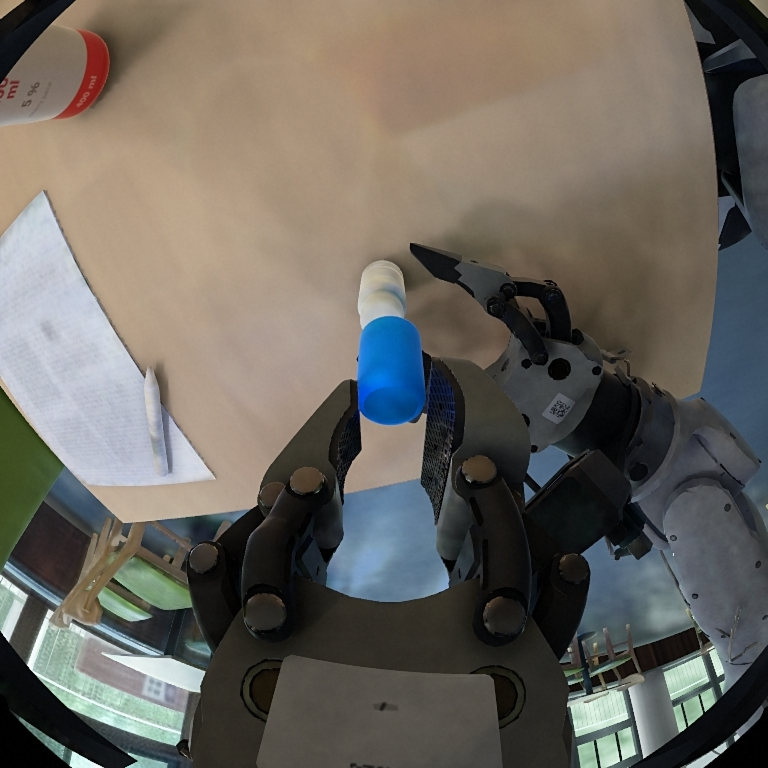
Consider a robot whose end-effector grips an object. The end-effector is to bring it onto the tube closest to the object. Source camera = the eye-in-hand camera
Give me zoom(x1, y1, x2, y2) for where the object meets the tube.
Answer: zoom(280, 250, 500, 470)
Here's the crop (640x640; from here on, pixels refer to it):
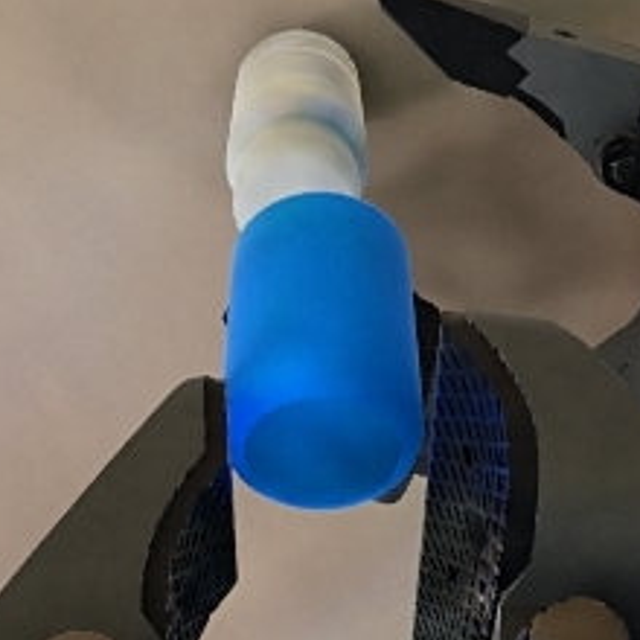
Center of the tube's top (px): [297, 206]
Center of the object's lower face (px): [320, 264]
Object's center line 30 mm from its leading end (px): [322, 416]
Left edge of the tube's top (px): [232, 208]
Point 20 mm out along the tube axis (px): [297, 264]
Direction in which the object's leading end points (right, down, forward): [0.01, -0.69, 0.72]
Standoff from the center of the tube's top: 31.8 mm
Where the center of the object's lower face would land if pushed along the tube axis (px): [317, 171]

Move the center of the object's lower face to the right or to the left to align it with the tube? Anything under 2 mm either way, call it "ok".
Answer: Left

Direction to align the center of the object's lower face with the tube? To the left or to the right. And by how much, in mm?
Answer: Left, 3.3 mm

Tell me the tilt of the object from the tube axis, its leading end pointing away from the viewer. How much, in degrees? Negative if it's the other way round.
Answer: -8

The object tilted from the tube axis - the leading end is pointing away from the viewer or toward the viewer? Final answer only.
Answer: Toward

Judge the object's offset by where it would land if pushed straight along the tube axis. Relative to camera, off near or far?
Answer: Near

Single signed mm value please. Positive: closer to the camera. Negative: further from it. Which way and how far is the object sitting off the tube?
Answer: 6.5
